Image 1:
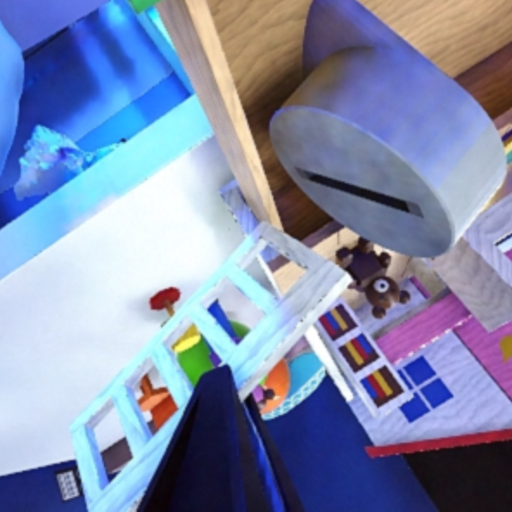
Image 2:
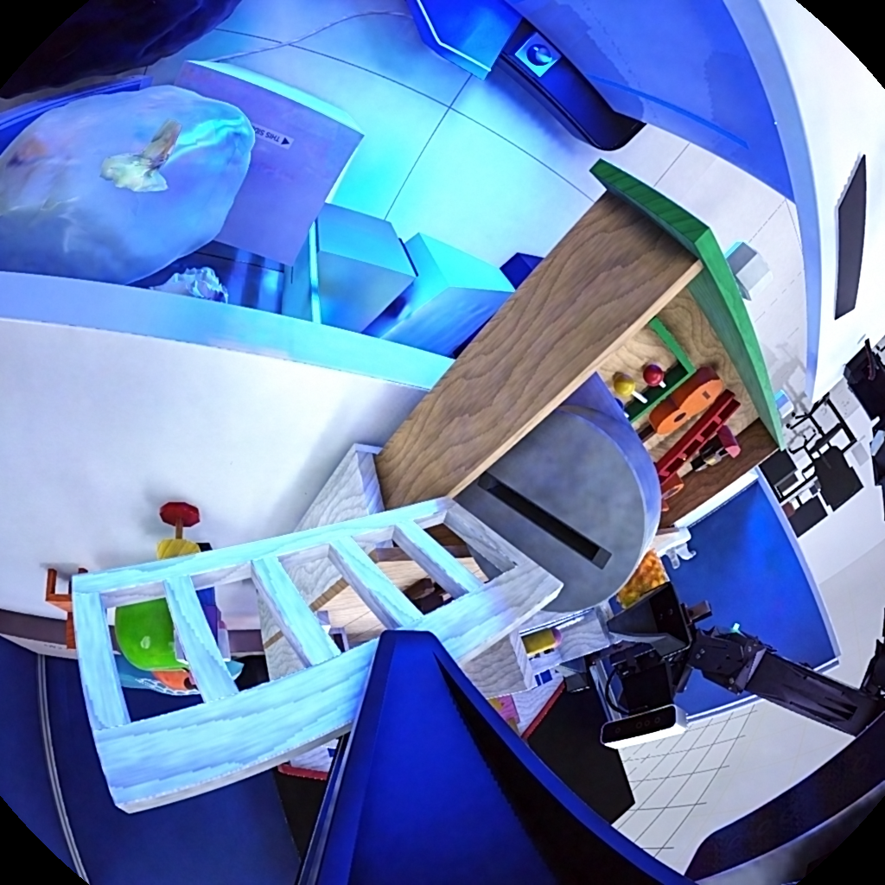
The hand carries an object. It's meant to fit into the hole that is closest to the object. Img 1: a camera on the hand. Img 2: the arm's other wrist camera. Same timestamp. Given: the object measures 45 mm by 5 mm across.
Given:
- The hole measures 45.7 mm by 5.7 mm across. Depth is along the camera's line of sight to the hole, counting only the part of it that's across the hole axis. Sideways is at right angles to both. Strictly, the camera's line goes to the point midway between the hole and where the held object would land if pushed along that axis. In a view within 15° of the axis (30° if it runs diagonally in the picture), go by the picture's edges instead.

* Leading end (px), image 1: (303, 246)
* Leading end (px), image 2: (498, 543)
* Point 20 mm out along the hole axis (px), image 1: (314, 232)
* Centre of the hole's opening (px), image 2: (540, 517)
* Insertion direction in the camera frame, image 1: [0.65, -0.75, 0.13]
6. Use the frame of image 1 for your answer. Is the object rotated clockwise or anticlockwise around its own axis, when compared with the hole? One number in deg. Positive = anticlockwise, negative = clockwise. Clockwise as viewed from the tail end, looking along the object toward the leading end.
1
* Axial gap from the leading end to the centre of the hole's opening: 26.2 mm
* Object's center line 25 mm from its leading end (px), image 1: (252, 300)
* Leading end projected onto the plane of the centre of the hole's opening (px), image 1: (351, 189)
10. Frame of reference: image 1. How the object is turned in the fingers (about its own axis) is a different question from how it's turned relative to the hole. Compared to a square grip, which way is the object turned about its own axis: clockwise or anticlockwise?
Anticlockwise
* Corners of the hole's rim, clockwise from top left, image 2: (491, 476), (600, 547), (591, 561), (486, 490)
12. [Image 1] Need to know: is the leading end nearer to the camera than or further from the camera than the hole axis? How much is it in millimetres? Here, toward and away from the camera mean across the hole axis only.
Further, 0.1 mm
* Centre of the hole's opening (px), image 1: (350, 189)
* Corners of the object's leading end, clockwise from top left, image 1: (263, 219), (347, 271), (353, 280), (269, 227)
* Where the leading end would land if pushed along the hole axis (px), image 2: (540, 518)
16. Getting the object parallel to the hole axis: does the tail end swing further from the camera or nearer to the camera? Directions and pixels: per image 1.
Nearer
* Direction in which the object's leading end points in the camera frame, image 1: [0.69, -0.72, 0.07]
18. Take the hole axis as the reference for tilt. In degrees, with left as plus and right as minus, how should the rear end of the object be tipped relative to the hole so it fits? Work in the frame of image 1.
-3°
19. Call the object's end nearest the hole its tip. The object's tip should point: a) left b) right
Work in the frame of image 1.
a
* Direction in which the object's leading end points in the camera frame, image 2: [0.70, -0.08, 0.71]
